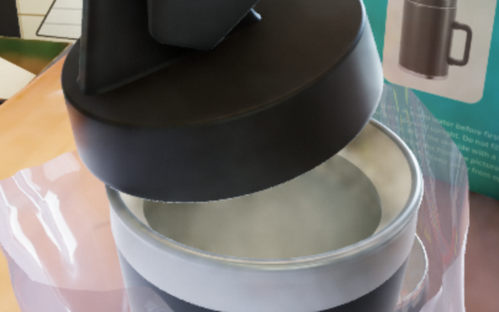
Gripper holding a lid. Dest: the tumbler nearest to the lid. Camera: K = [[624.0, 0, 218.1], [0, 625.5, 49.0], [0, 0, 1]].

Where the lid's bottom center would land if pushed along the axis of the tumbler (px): [225, 124]
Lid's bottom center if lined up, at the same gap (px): [261, 122]
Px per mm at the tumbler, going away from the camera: 2.4
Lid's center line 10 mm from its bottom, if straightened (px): [224, 53]
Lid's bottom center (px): [225, 91]

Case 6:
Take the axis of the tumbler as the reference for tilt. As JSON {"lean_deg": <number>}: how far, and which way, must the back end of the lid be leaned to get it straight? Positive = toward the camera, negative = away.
{"lean_deg": -9}
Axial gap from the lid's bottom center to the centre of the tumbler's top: 9.1 mm

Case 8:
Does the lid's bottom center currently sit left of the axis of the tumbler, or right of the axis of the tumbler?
Left

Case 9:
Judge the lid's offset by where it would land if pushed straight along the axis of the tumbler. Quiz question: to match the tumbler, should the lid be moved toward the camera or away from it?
Toward it

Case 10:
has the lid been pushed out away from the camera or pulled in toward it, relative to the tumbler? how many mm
pushed out away from the camera, 15.4 mm
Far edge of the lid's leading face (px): [224, 20]

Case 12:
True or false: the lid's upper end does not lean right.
true
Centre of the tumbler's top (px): [261, 158]
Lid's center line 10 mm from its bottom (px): [215, 56]
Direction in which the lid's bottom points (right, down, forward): [0.22, 0.84, 0.49]
